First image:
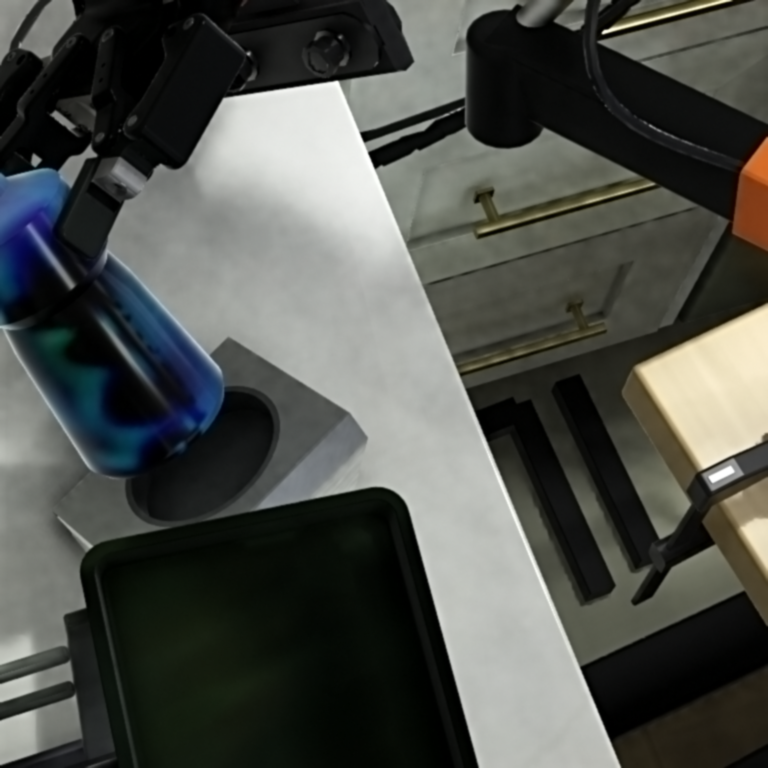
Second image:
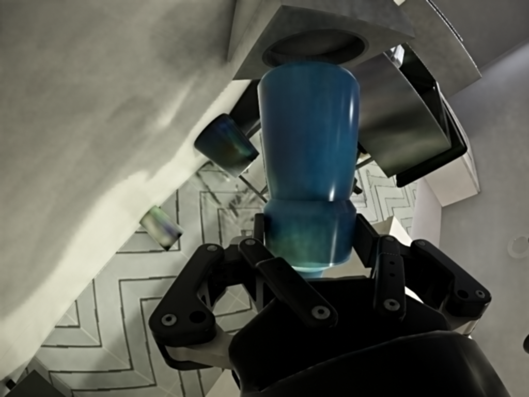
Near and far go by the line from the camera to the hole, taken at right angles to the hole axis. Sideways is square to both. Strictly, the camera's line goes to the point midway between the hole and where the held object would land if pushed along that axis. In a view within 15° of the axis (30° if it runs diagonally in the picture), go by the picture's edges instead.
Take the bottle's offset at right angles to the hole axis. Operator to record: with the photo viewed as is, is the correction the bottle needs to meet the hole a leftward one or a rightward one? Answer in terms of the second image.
Rightward
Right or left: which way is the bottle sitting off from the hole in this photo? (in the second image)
left
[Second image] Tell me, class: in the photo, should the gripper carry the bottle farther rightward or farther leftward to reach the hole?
It should carry it farther rightward.
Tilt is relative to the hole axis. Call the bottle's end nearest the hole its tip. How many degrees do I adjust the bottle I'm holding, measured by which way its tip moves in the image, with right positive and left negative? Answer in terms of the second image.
-6°
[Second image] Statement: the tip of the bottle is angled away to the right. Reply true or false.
true
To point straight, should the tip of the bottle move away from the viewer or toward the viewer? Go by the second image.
toward
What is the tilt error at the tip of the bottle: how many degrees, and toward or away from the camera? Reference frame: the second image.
8° away from the camera
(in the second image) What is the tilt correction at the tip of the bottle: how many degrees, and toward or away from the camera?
8° toward the camera
